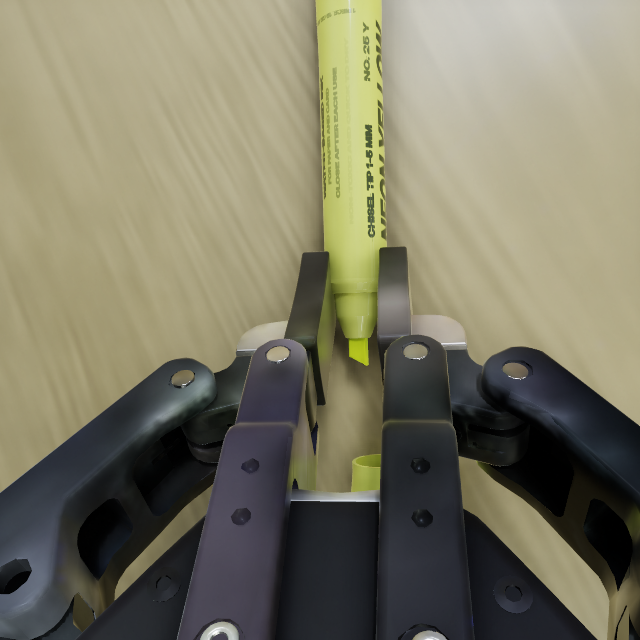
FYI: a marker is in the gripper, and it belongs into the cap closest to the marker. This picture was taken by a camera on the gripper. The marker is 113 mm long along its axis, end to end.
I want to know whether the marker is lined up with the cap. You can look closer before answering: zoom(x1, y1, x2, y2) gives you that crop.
zoom(160, 170, 480, 490)
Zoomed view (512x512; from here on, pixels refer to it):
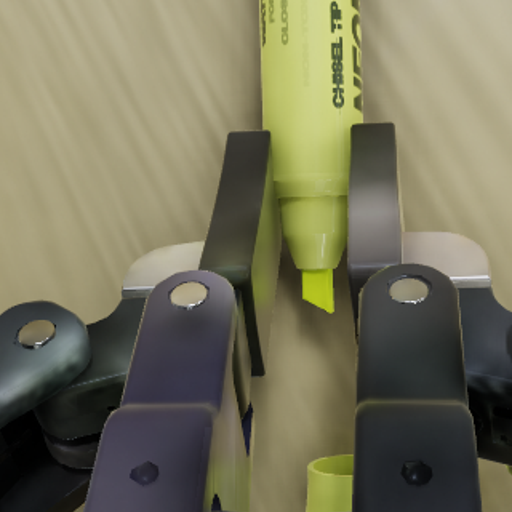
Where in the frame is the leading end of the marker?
[323, 312]
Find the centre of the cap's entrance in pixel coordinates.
[350, 465]
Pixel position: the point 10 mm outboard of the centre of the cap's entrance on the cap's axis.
[347, 407]
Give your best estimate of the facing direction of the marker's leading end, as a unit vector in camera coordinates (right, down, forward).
[0.03, 1.00, 0.02]
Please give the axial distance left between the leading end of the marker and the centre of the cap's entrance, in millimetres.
27 mm
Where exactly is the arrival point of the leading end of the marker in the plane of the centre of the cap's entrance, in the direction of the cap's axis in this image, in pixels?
[331, 469]
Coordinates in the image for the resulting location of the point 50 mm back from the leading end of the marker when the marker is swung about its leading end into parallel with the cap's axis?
[309, 16]
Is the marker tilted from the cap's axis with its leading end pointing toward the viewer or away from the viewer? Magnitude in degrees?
0 deg
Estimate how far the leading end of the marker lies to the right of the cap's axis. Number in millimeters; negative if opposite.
-3
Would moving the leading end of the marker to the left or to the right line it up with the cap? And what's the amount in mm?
right, 3 mm
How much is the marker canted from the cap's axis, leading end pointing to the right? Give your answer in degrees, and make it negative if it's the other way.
-1
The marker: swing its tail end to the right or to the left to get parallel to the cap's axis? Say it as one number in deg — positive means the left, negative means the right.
1
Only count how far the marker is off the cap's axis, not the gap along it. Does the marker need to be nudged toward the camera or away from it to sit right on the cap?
Away from it
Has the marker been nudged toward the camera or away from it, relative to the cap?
Toward it
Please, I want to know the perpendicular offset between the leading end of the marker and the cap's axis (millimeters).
4 mm
